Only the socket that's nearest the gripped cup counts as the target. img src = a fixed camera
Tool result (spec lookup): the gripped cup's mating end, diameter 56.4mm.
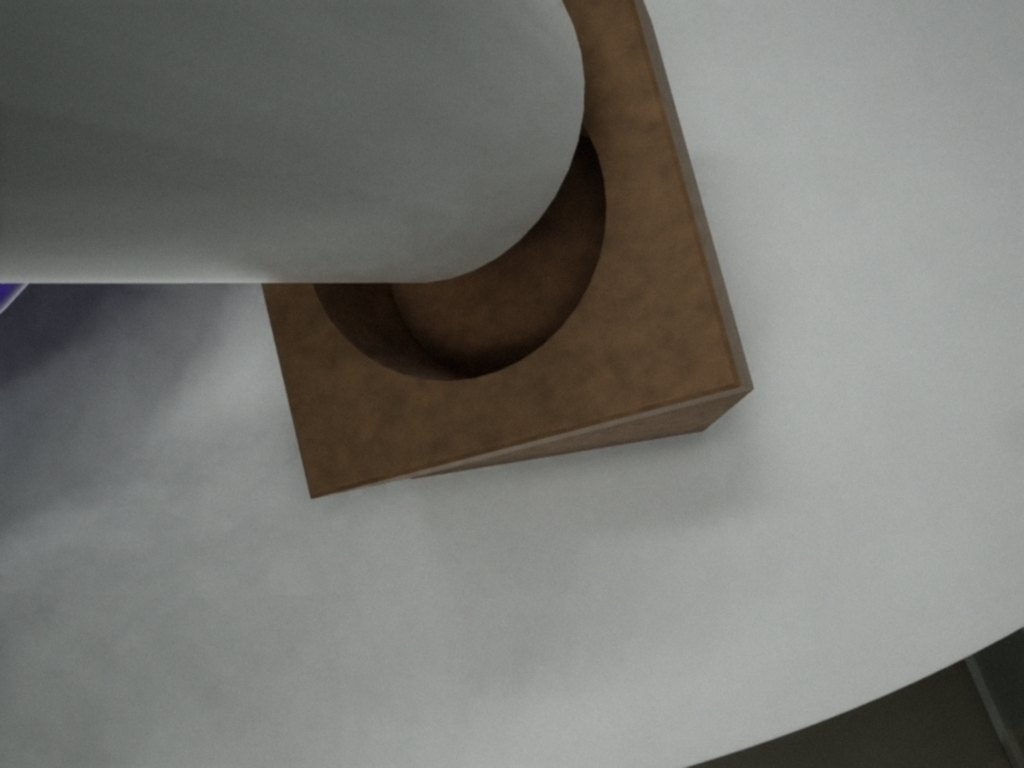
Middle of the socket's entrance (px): (446, 219)
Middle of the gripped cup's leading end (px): (418, 109)
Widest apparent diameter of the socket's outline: 327 px
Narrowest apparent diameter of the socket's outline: 297 px
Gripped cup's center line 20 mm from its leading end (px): (345, 72)
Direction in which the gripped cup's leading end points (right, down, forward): [0.38, -0.04, 0.92]
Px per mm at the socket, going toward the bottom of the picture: 5.6
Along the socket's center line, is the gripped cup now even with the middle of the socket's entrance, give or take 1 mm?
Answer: No
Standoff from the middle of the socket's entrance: 24.6 mm
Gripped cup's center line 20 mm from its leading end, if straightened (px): (356, 62)
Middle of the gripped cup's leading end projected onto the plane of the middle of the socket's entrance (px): (474, 151)
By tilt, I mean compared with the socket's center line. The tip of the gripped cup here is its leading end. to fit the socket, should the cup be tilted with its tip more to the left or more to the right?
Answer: left
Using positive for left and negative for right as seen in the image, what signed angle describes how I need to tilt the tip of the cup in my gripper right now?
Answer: 5°
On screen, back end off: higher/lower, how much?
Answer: Lower, 3°
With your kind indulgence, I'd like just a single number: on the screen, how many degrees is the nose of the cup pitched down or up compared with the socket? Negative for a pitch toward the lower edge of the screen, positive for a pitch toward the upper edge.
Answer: +3°
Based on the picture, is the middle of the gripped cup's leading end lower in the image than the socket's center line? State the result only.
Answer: No
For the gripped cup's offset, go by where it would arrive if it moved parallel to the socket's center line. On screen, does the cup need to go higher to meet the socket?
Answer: No
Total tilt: 6°
